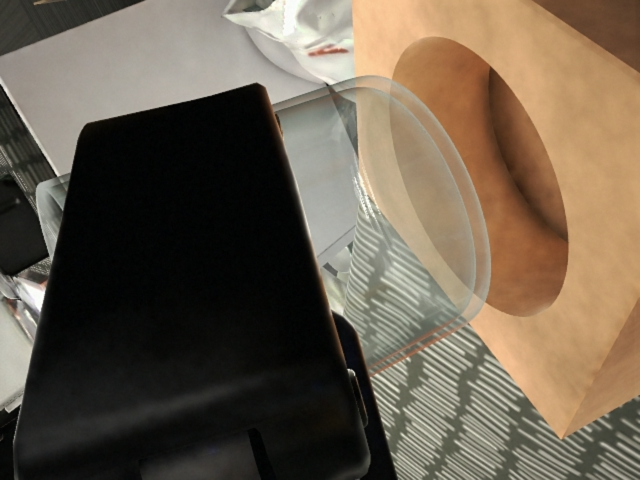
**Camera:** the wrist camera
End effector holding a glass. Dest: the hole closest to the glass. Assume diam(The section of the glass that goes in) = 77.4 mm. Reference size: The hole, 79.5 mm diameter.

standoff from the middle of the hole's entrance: 9.0 mm
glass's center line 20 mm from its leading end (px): [357, 224]
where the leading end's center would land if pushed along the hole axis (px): [446, 186]
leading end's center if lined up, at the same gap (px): [435, 195]
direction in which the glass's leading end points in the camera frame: [0.89, -0.38, 0.23]
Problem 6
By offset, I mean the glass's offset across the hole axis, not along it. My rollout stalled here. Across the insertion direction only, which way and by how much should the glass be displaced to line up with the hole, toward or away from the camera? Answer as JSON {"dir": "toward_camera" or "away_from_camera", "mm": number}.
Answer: {"dir": "toward_camera", "mm": 10.7}
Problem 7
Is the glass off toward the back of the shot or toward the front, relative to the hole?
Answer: Toward the back
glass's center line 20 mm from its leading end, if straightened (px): [357, 224]
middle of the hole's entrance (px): [463, 182]
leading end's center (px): [419, 197]
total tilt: 0 degrees
